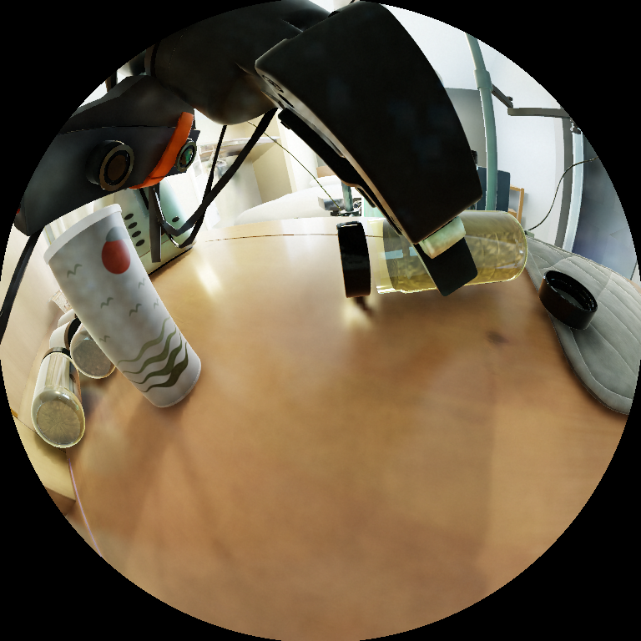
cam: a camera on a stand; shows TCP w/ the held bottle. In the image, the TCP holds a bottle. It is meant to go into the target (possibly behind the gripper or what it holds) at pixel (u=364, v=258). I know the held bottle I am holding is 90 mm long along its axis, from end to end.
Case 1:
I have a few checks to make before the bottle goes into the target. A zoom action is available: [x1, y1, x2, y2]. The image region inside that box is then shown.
[260, 150, 510, 400]
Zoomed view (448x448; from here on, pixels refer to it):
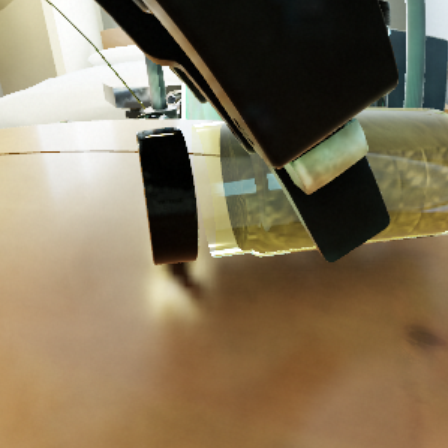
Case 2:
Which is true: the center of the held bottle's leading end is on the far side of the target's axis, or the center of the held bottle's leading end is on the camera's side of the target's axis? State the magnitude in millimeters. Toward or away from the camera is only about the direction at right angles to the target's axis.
Unclear from this view: probably between 18 mm to the camera's side and 0 mm. A closer look or another angle would help.
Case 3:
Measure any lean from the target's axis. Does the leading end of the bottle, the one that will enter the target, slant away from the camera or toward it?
away
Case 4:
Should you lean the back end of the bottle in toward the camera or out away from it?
away
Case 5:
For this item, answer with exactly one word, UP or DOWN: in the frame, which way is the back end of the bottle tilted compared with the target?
UP
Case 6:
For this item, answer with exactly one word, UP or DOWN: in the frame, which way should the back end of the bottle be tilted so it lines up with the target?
DOWN
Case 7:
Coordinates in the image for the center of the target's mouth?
[186, 193]
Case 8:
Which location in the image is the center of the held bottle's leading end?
[203, 191]
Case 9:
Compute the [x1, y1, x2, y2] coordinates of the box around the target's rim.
[176, 129, 198, 256]
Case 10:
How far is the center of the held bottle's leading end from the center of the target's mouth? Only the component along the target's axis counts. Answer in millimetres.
4 mm
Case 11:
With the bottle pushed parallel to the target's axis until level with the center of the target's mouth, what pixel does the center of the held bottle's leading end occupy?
[190, 192]
